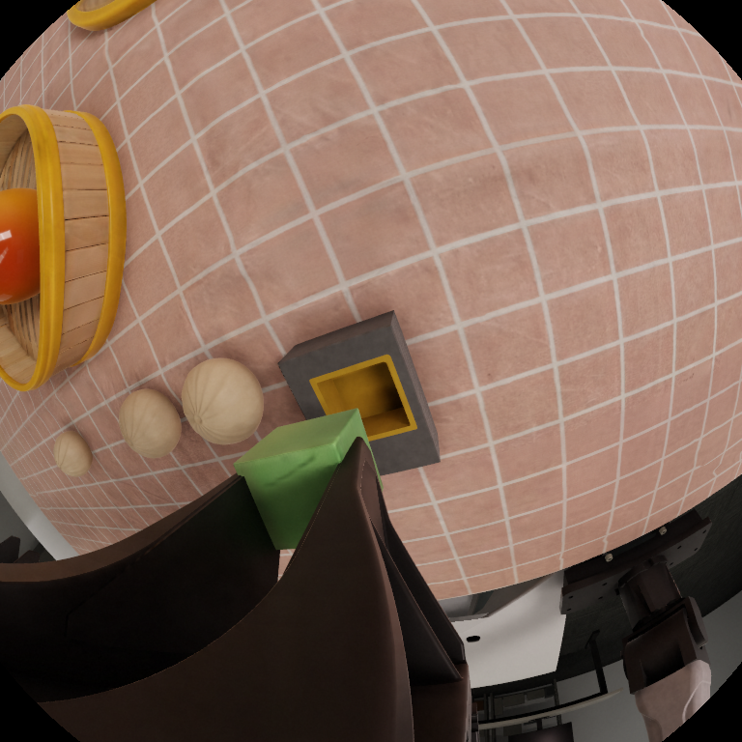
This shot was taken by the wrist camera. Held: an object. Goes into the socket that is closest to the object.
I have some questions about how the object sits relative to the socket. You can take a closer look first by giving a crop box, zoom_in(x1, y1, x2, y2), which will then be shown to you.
zoom_in(190, 300, 500, 610)
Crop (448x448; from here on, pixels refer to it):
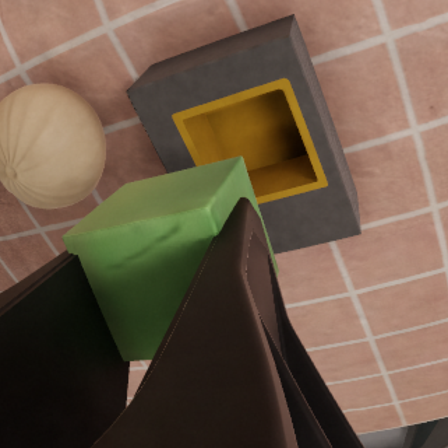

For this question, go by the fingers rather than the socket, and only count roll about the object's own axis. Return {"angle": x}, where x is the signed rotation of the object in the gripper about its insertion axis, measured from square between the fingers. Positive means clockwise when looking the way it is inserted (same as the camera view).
{"angle": -2}

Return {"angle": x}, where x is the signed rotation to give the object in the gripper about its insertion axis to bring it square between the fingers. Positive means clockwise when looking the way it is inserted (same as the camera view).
{"angle": 2}

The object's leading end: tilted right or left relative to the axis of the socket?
Right

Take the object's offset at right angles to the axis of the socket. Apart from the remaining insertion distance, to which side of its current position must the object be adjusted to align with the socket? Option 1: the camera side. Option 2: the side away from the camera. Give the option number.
1

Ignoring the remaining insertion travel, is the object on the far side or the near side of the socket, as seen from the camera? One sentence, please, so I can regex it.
It is on the far side.

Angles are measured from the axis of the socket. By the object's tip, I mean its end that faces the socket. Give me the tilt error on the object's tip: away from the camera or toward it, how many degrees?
Away from the camera, 12°

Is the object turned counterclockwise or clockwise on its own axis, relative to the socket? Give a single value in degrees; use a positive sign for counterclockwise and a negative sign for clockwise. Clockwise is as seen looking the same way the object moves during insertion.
-3

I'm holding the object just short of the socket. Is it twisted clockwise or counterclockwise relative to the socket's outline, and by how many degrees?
Clockwise, 3 degrees.
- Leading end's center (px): (201,228)
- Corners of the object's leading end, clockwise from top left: (124,182), (242,154), (280,271), (167,289)
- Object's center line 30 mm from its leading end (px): (169,289)
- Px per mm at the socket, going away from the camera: 2.6
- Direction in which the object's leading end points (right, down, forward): [0.12, -0.20, 0.97]

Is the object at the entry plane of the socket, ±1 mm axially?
No
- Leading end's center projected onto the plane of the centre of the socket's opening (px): (226,156)
